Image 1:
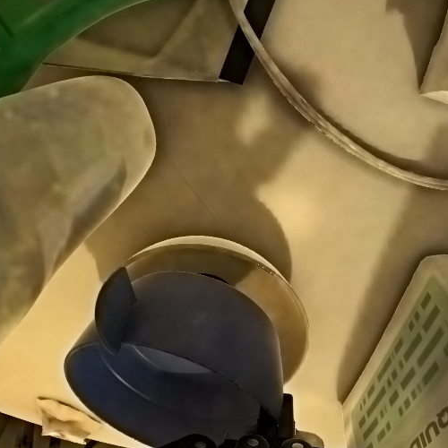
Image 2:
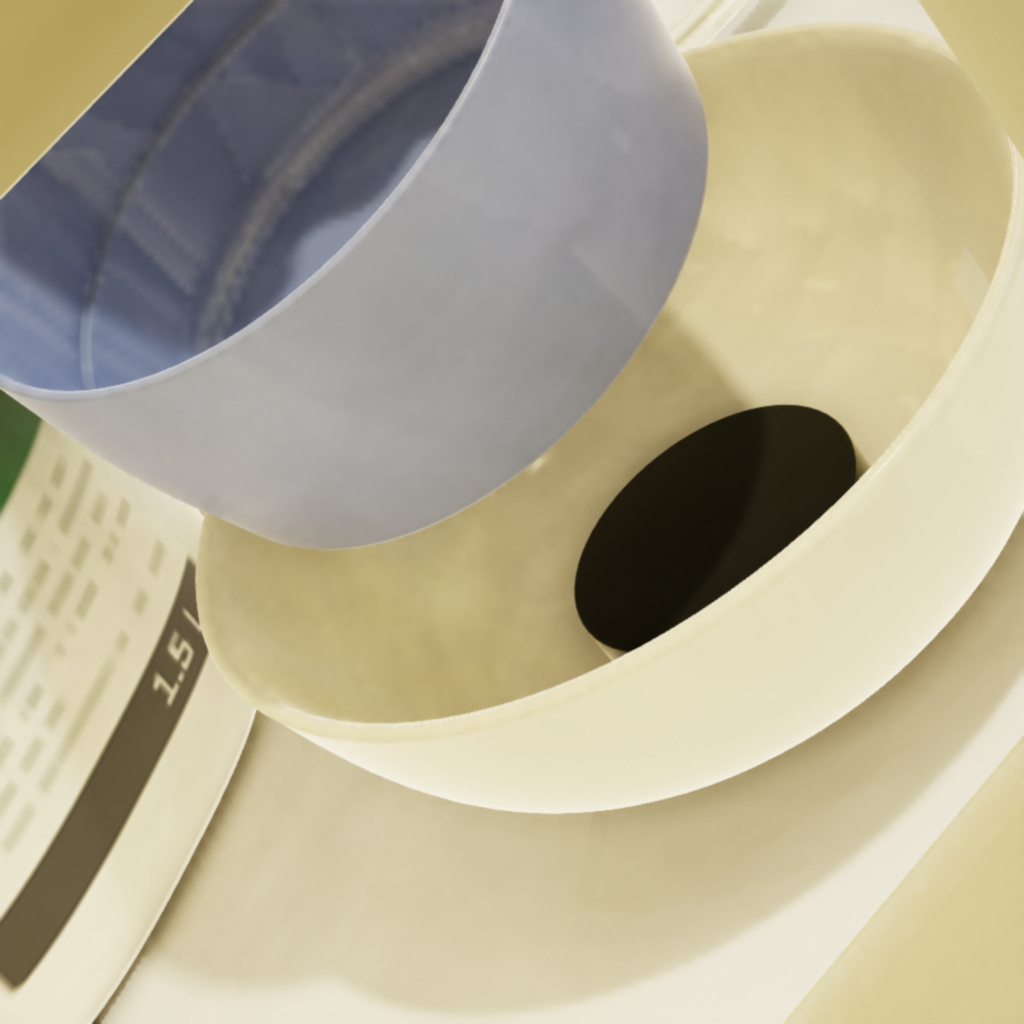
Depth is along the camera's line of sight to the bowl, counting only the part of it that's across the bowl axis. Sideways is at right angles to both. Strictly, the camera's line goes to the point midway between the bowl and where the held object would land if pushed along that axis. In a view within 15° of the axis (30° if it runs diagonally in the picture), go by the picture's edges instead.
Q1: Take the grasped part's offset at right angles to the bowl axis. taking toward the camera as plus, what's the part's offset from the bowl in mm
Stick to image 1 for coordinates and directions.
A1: +21 mm
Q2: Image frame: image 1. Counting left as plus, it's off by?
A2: 3 mm
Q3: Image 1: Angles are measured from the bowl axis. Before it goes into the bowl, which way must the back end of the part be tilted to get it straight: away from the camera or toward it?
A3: The back end must be tilted 7° toward the camera.
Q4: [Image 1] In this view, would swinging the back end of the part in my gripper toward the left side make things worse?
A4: Yes
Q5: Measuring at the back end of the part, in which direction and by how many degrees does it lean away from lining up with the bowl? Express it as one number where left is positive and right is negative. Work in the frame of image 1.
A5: +9°
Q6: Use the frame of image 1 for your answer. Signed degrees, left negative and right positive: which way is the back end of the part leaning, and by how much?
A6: -9°
